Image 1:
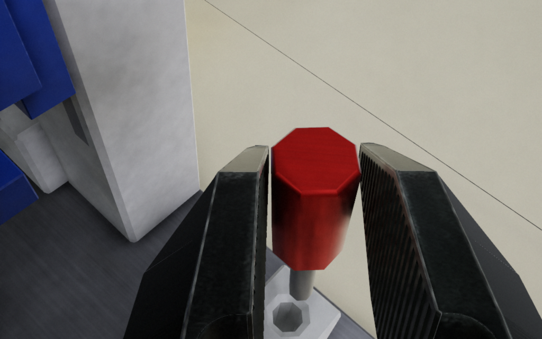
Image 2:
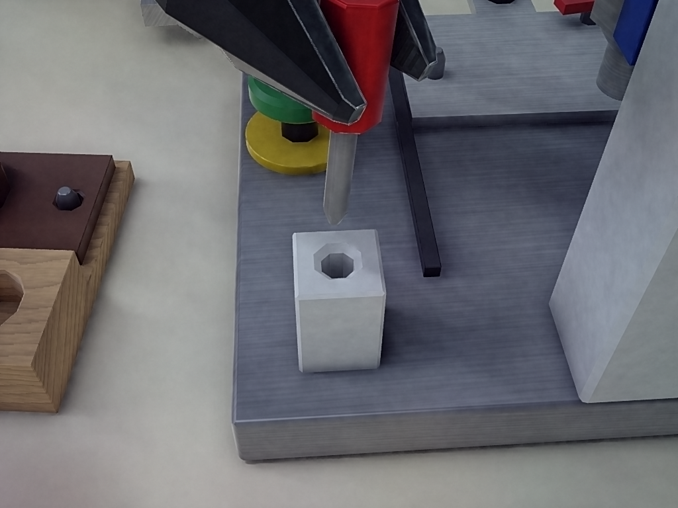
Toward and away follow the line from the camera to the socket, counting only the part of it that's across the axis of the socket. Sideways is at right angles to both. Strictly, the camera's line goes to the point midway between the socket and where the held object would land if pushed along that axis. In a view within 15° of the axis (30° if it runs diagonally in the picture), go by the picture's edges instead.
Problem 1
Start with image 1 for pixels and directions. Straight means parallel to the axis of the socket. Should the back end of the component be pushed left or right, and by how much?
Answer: Right, 5°
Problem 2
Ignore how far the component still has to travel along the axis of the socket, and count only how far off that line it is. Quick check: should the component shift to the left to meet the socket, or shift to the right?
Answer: It should shift to the left.
